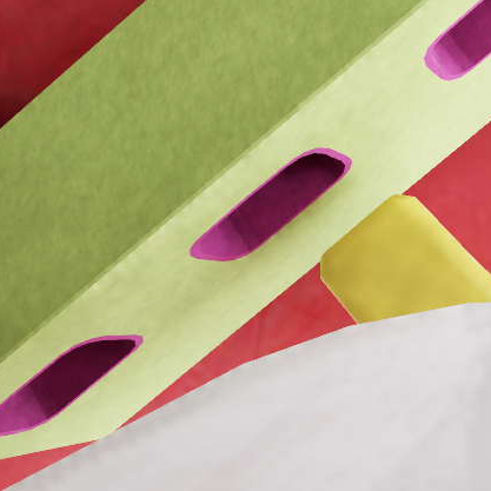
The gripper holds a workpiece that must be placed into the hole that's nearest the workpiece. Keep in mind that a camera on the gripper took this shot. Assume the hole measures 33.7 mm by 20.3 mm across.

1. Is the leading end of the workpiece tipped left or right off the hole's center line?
left

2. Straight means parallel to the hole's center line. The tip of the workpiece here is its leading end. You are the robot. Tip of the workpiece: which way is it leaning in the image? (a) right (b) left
b

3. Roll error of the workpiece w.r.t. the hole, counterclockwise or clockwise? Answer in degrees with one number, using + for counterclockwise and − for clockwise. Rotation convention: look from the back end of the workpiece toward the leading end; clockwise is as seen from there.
-13

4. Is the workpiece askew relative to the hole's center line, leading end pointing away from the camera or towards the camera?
towards

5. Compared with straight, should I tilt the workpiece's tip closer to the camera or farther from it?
Farther from the camera.

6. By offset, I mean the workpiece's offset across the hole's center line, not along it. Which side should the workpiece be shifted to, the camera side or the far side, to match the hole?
The camera side, 7.5 mm.

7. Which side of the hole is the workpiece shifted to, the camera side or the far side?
The far side, 7.5 mm.

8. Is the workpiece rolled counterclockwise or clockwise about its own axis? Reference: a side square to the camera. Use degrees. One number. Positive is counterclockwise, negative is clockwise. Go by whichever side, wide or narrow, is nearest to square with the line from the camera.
+2

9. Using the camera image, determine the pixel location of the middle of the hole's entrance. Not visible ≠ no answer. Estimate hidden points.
[273, 206]

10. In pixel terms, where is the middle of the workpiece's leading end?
[361, 227]

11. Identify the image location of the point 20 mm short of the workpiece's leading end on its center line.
[419, 294]

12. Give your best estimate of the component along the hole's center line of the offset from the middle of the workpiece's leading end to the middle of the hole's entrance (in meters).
0.0121 m

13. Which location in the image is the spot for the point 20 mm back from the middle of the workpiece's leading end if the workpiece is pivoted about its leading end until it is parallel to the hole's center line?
[410, 298]

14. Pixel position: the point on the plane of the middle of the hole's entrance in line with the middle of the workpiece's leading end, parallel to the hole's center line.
[332, 186]

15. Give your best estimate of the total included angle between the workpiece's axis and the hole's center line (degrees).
9 deg
